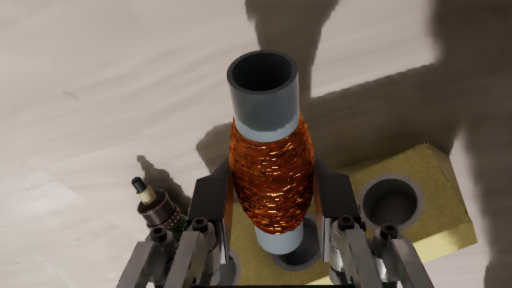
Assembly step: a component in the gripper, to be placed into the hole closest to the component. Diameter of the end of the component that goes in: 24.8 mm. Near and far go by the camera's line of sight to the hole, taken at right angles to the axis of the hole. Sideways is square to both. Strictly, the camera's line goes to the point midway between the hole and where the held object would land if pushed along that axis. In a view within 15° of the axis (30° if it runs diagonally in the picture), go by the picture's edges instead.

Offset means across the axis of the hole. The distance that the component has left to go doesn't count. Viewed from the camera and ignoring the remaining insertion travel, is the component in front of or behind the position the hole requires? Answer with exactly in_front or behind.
behind
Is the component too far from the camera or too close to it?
Too far from the camera, by 7 mm.
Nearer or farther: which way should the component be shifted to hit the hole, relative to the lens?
Nearer
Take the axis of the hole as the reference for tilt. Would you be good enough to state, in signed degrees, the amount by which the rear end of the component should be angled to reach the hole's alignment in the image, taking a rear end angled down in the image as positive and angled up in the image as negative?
+20°
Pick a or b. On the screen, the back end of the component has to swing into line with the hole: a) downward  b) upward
a
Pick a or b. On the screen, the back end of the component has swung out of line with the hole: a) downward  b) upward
b
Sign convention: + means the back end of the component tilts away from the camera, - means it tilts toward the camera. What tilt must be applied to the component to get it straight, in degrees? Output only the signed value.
+10
